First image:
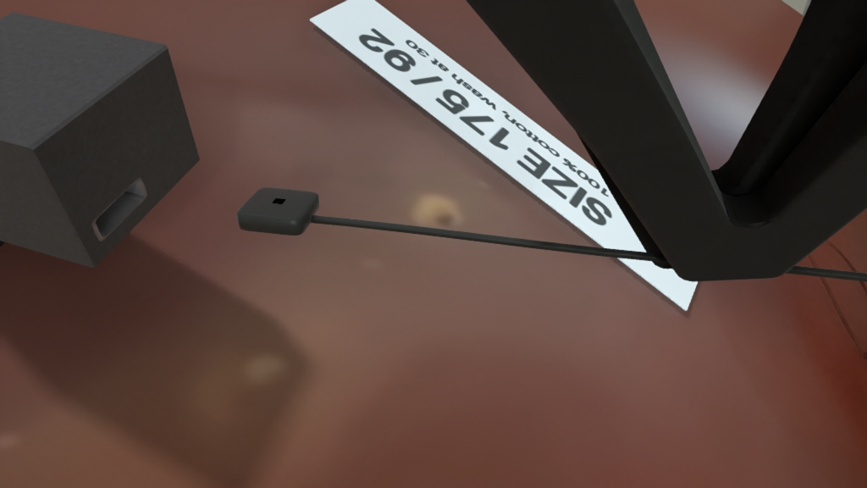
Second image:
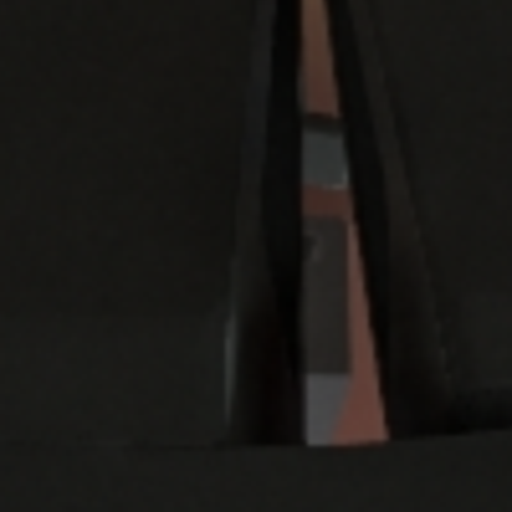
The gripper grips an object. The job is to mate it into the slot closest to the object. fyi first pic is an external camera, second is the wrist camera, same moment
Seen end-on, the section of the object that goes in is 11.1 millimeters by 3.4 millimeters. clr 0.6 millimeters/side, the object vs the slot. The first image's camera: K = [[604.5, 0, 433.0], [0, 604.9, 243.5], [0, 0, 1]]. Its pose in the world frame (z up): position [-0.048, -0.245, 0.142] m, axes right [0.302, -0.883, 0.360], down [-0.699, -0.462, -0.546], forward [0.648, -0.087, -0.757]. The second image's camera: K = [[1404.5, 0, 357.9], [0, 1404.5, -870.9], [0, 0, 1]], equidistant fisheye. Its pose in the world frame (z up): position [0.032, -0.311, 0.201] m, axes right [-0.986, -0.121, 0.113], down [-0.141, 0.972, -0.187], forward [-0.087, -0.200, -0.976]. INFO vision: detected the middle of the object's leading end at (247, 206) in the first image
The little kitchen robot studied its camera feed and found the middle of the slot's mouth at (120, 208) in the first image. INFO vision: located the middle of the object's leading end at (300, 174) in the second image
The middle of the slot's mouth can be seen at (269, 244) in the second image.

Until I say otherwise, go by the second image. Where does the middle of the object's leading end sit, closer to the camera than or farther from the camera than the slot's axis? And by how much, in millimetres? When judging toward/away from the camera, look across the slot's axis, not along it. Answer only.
9.5 mm closer
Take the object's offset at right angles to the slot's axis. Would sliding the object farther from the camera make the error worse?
No
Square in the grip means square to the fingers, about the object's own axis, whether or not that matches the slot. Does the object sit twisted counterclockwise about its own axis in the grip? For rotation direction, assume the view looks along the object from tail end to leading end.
No
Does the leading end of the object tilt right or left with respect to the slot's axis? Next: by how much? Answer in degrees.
7° right
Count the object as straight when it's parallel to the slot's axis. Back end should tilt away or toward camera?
away
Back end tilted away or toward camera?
toward
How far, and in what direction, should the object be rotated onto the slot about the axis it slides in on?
15 degrees counterclockwise
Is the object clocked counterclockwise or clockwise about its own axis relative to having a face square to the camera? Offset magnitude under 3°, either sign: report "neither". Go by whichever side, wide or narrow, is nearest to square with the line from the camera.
Clockwise
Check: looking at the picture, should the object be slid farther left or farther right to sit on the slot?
Farther left
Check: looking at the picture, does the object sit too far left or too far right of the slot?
Too far right
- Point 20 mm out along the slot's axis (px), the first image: (216, 234)
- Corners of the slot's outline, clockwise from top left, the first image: (94, 221), (138, 179), (145, 197), (103, 239)
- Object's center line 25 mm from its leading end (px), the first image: (395, 223)
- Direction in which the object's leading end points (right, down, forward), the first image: [-0.99, -0.12, 0.13]
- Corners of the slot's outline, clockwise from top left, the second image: (221, 226), (317, 235), (317, 261), (219, 252)
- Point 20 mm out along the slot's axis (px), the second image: (288, 155)
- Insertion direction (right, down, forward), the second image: [-0.15, 0.98, 0.15]
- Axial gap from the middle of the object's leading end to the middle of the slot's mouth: 28.4 mm
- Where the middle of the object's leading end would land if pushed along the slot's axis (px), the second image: (270, 302)
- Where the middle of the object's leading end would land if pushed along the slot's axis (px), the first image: (101, 168)
